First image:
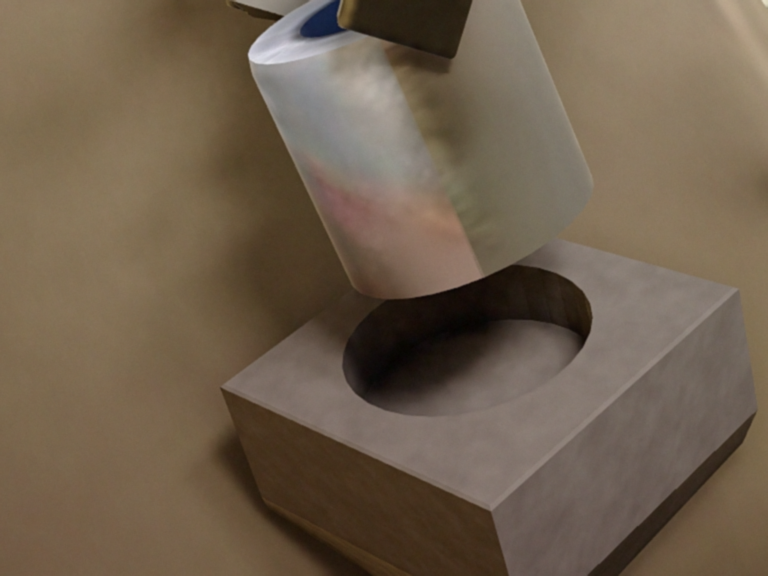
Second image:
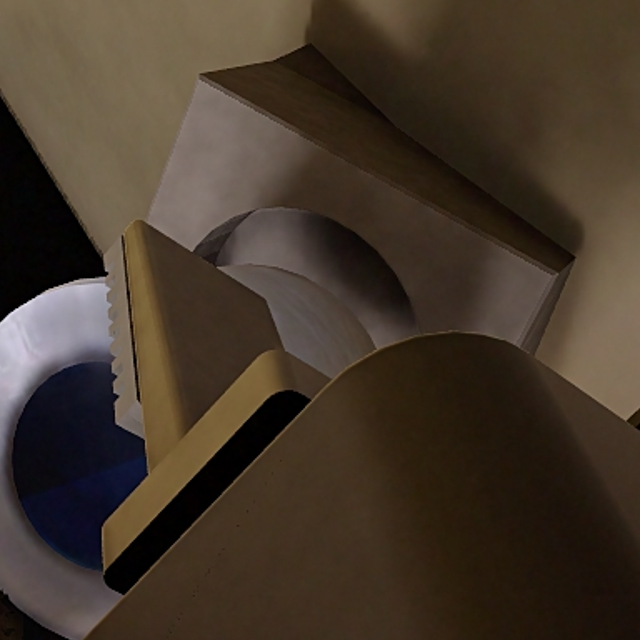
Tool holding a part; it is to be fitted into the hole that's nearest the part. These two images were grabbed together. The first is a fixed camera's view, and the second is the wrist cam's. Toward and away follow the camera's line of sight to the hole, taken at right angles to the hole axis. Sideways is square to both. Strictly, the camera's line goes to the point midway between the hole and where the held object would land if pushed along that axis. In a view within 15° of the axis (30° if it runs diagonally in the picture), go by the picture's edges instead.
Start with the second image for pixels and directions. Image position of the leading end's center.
(250, 415)

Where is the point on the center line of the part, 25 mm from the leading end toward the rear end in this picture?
(189, 436)

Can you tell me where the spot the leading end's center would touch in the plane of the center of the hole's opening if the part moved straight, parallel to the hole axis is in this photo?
(309, 374)

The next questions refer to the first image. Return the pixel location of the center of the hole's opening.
(465, 335)

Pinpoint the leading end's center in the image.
(469, 227)

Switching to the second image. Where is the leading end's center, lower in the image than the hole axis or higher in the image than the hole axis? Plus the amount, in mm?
7 mm lower

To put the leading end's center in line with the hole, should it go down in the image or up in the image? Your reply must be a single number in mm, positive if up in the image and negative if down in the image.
+7

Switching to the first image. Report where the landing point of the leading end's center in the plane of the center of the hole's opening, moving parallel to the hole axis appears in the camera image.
(494, 325)

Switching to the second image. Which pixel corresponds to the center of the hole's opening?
(290, 345)

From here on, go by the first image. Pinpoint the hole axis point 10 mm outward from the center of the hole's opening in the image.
(455, 299)

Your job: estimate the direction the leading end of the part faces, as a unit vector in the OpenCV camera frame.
[0.40, 0.84, 0.38]

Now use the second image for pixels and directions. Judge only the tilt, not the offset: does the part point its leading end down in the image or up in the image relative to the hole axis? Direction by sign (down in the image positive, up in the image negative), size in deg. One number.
+7

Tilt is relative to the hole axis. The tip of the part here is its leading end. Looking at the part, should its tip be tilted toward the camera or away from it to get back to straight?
toward
